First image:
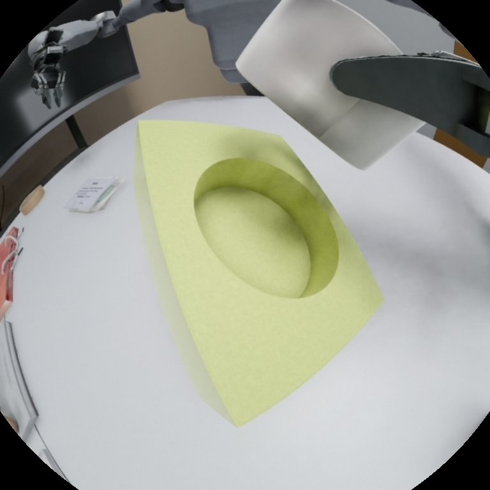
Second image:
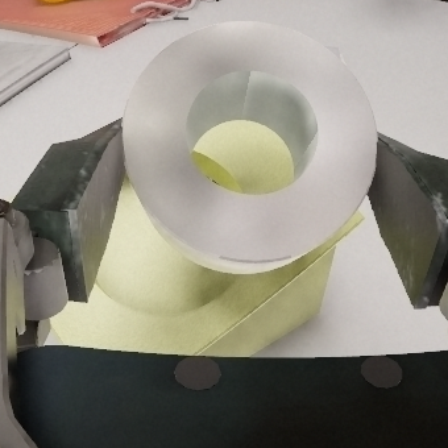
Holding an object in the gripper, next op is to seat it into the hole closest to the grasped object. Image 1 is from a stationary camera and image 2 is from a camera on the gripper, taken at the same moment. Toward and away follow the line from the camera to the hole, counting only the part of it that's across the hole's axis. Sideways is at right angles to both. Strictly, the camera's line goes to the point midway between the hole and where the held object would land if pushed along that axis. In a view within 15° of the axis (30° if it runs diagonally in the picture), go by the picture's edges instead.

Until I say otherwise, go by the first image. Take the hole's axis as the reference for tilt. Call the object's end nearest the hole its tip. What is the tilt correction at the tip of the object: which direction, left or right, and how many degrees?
Right, 5.7°

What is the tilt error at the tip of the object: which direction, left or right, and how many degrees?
Left, 5.7°

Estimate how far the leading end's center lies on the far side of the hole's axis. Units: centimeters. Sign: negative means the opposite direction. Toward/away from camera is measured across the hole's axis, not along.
2.17

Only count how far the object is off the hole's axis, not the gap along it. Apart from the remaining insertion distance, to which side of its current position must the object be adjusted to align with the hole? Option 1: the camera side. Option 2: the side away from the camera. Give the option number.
1
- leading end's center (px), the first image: (308, 108)
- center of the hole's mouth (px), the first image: (278, 214)
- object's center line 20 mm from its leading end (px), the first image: (342, 72)
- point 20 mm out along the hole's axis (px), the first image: (310, 178)
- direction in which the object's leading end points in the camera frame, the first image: [-0.50, 0.43, 0.75]
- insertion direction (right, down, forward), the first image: [-0.42, 0.48, 0.77]
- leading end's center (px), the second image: (241, 169)
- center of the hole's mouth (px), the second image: (163, 226)
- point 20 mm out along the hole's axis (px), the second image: (159, 209)
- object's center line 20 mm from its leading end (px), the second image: (247, 147)
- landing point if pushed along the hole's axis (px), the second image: (233, 205)
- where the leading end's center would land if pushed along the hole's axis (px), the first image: (265, 169)

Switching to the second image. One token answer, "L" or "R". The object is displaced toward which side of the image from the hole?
R
